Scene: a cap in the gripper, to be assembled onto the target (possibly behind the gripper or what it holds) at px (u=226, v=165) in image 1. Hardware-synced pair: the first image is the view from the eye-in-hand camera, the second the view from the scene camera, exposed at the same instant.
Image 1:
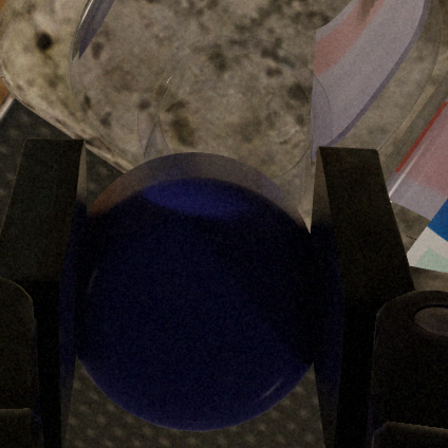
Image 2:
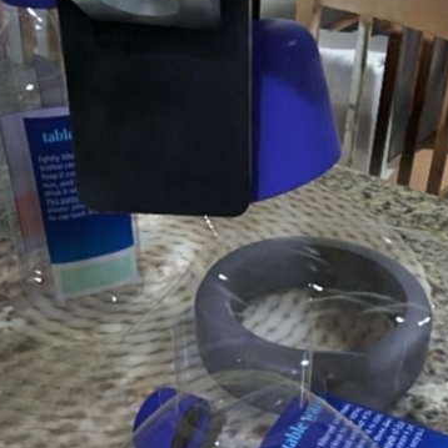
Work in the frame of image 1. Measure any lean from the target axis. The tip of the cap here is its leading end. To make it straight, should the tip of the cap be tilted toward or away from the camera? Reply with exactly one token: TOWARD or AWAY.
TOWARD
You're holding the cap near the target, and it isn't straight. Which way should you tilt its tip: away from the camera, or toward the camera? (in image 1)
toward
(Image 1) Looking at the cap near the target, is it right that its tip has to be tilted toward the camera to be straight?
Yes
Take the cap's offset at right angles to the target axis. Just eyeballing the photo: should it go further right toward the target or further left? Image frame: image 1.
It should go further right.
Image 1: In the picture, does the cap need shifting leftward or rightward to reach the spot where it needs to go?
It needs shifting rightward.
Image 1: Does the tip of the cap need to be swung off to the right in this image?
Yes.
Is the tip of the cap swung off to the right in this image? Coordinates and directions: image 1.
No.
